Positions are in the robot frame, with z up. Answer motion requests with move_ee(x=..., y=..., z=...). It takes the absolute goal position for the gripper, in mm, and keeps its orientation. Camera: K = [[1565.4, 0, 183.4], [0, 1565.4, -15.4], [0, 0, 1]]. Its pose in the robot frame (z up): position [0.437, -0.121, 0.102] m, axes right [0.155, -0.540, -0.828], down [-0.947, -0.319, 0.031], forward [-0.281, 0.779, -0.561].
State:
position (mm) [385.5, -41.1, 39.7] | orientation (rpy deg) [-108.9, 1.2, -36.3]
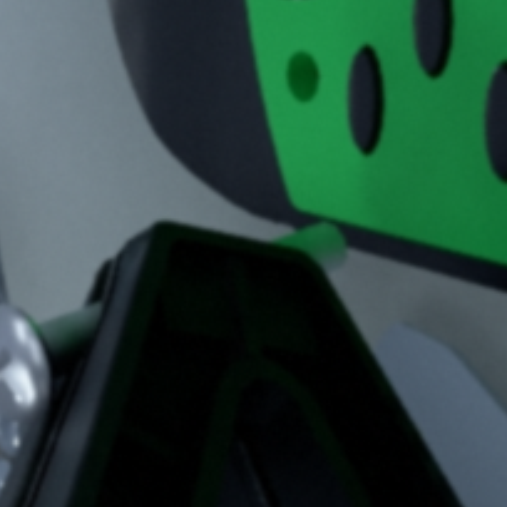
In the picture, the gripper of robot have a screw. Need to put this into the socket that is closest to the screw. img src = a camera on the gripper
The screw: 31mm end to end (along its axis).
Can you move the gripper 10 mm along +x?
move_ee(x=395.5, y=-41.1, z=39.7)
